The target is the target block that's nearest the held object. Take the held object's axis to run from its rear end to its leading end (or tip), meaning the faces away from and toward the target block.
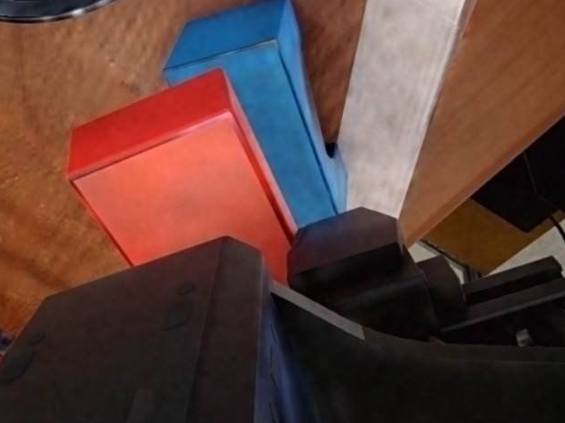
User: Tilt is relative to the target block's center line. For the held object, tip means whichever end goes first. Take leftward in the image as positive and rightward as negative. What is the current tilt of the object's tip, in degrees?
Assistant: 16°

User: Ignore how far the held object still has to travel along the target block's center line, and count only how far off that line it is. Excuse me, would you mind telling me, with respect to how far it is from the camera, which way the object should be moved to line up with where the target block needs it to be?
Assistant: Farther from the camera

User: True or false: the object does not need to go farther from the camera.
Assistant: False
